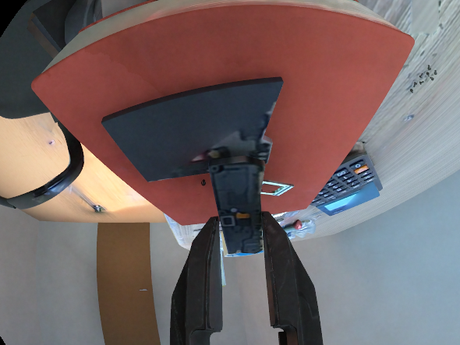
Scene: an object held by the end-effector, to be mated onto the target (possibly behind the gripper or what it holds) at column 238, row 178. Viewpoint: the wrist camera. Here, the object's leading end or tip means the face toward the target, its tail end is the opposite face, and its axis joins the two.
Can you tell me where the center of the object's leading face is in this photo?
(241, 214)

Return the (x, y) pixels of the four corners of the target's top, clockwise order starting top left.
(27, 86), (420, 36), (306, 209), (181, 226)

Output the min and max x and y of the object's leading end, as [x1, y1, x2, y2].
[209, 156, 264, 249]

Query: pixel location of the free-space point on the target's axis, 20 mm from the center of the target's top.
(243, 215)

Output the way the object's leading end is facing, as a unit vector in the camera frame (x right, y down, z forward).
[-0.06, -0.67, 0.74]

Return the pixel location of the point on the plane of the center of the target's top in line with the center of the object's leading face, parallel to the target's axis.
(237, 179)

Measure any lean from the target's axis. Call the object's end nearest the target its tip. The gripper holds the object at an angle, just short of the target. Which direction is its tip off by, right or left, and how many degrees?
Right, 4 degrees

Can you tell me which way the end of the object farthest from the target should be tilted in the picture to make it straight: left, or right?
Right

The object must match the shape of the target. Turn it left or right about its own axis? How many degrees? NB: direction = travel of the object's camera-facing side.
Left, 1°

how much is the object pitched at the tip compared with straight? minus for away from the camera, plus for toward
-24°
